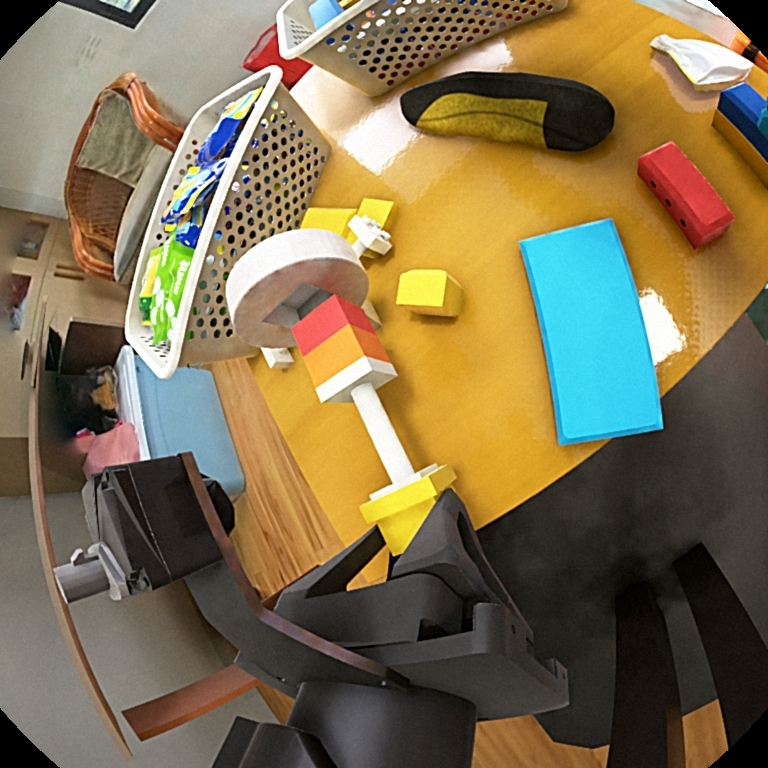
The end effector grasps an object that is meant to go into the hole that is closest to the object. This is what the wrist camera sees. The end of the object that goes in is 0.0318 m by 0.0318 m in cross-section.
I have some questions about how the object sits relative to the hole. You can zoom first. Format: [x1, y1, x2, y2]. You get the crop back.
[160, 230, 490, 560]
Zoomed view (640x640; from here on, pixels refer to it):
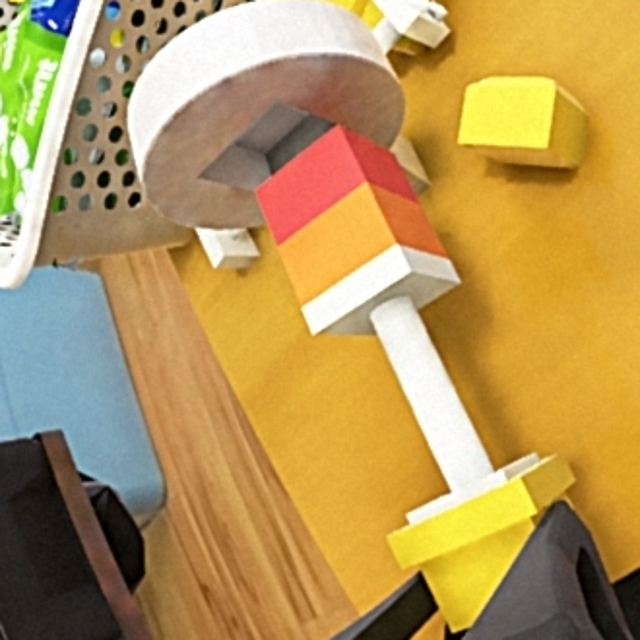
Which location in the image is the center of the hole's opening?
(278, 153)
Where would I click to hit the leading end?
(327, 171)
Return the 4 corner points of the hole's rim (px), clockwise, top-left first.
(196, 177), (276, 99), (357, 132), (279, 197)
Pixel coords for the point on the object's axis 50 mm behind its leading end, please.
(396, 320)
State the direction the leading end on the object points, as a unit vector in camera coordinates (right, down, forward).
[-0.43, -0.87, 0.26]
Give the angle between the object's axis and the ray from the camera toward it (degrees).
61°
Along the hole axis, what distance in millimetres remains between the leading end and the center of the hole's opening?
15 mm
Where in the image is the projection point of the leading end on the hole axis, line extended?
(292, 192)
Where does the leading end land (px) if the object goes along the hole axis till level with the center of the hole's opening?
(311, 133)
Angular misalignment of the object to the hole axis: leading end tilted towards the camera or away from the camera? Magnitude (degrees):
Towards, 2°
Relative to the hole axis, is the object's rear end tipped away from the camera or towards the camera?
Away
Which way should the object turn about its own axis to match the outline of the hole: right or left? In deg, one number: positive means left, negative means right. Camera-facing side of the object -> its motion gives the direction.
5
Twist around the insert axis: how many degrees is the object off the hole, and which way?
5°, clockwise
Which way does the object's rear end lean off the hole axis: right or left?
Right
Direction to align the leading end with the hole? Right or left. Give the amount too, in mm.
Left, 12 mm
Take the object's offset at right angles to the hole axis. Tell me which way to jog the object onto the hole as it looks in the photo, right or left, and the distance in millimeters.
Left, 12 millimeters
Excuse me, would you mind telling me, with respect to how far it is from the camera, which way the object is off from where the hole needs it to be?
Too near the camera
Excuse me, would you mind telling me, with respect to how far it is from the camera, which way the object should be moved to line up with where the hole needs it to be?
Farther from the camera
